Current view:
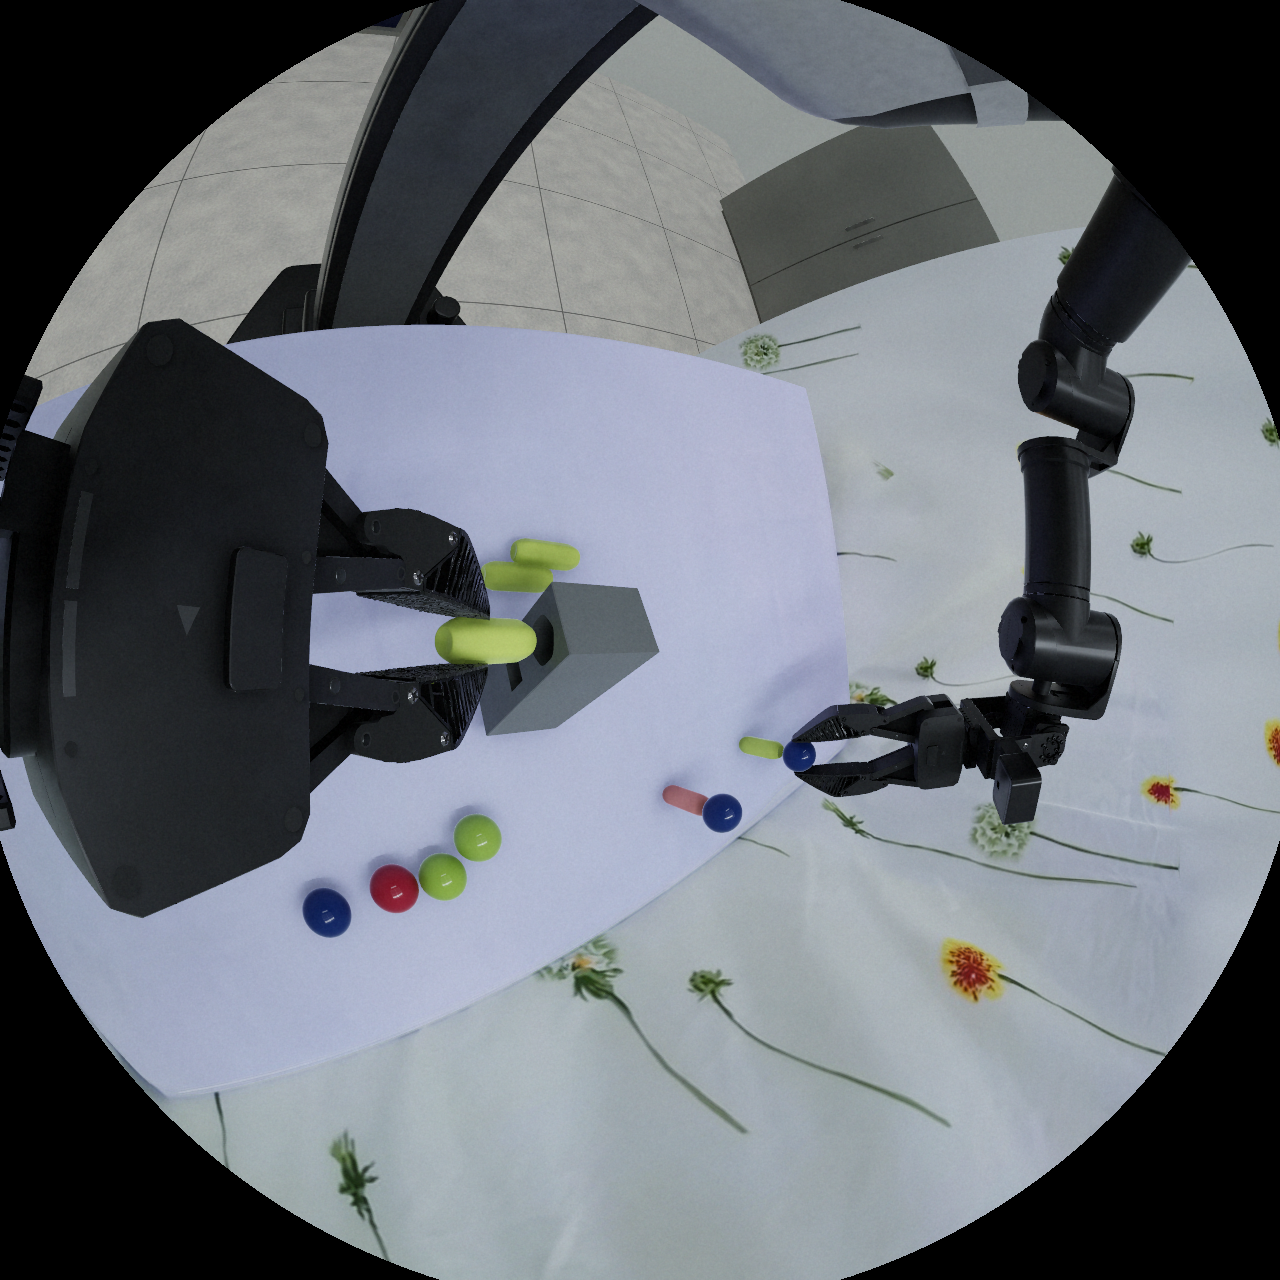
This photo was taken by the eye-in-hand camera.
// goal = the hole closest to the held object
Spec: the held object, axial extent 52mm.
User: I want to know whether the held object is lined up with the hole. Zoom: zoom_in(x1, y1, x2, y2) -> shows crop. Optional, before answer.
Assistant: zoom_in(380, 540, 610, 770)
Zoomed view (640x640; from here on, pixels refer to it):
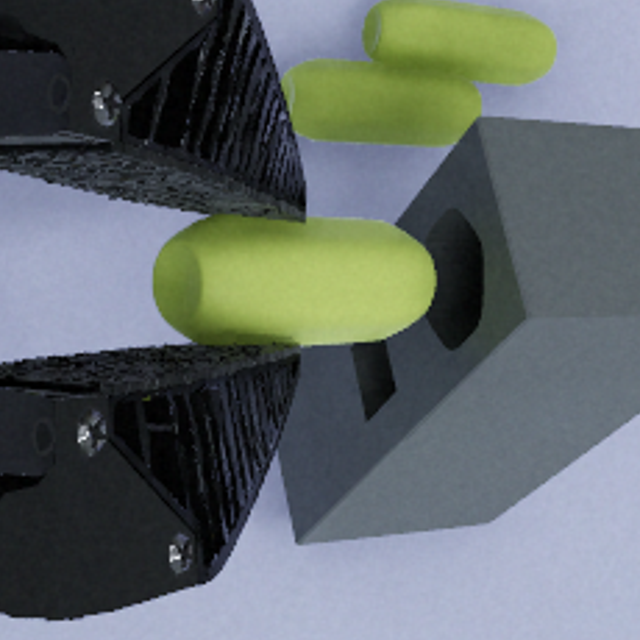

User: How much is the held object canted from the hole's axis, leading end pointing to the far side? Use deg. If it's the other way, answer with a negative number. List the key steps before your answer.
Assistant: If it were straight, the held object would be seen about 64° from end-on
It's seen about 42° from end-on
Its rear end leans 64 - 42 = 22° to the near side, so its leading end points to the far side
So: 22

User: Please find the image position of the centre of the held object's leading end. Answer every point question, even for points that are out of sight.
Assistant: x=408, y=279

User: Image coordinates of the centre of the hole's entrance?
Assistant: x=451, y=278

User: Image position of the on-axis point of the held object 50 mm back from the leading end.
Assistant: x=188, y=282

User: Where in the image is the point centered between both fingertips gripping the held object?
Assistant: x=277, y=282

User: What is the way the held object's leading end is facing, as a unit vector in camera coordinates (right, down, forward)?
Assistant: [0.46, 0.00, 0.89]

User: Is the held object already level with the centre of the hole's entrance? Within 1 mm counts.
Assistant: No

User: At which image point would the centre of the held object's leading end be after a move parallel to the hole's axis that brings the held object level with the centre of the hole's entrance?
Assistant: x=451, y=279

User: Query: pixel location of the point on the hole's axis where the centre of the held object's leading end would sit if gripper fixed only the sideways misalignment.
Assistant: x=409, y=279
